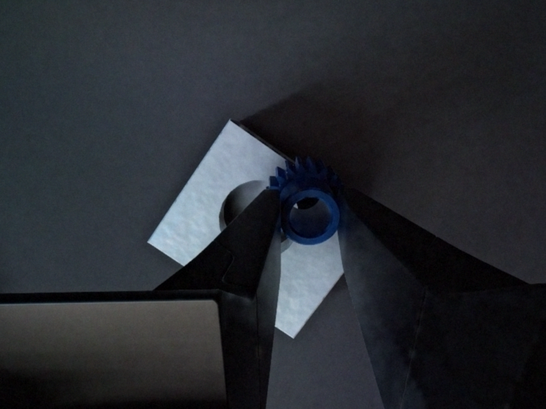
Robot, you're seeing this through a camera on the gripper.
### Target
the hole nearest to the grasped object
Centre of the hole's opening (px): (259, 220)
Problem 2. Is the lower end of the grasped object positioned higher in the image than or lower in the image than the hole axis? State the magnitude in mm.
Higher, 9.1 mm
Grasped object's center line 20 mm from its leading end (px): (309, 217)
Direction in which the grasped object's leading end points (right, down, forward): [-0.01, -0.33, 0.94]
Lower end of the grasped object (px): (303, 192)
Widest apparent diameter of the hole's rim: 81 px
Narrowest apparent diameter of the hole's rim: 79 px
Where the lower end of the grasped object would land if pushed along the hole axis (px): (302, 191)
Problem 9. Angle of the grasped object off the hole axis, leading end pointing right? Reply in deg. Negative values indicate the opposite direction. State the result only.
-1
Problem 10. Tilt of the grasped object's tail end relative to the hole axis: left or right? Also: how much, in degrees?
Right, 1°
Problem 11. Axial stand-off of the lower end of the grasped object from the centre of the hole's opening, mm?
Hard to tell from nearly end-on: probably 0 to 12 mm. A side view would help.
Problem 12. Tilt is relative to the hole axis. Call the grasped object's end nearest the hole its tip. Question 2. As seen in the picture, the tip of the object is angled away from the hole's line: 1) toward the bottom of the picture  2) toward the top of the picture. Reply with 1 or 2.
2
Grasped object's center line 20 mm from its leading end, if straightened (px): (308, 203)
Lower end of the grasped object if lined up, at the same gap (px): (259, 222)
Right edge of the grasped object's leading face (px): (341, 192)
